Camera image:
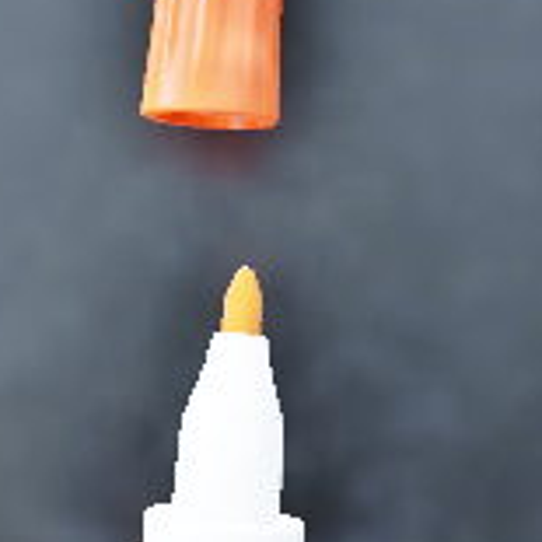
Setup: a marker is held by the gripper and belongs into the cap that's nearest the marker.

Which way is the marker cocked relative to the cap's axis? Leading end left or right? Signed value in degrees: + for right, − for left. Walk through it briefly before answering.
Leading end at [246, 266]
20 mm back along its center line: [229, 464]
If it were straight, that would be at [230, 461]
The difference has a component of 1.3 px left
At about 9.91 px/mm, that's 1.3 / 9.91 = 0.1 mm
Its tail end leans asin(0.1 / 20) = 0° that way
Answer: 0
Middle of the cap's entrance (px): [209, 120]
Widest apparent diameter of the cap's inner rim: 107 px
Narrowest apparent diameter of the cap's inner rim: 13 px
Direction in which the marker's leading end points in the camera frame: [0.09, -0.99, 0.07]
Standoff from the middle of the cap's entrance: 15.0 mm
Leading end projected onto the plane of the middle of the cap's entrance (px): [258, 118]
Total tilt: 6 degrees
